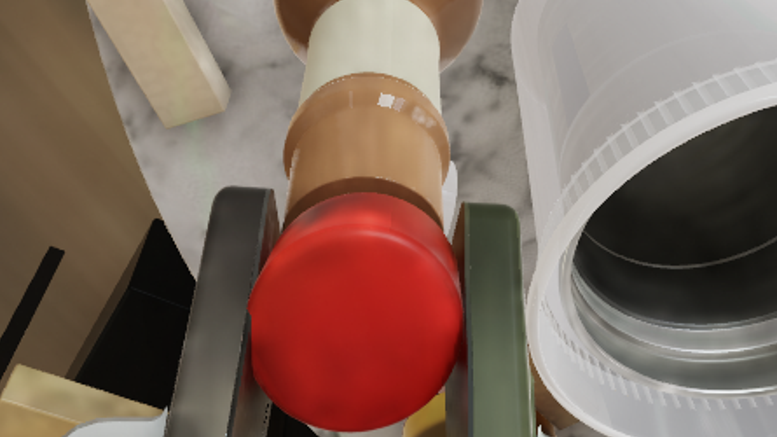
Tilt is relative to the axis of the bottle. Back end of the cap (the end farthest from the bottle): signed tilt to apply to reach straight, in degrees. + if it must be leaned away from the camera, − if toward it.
20°
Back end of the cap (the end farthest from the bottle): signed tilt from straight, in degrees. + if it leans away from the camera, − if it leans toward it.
-20°
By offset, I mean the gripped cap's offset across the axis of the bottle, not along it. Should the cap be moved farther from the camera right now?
Yes
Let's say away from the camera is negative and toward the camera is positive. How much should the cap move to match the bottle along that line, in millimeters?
-1.7 mm
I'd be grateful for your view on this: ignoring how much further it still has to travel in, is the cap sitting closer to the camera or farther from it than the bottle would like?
closer
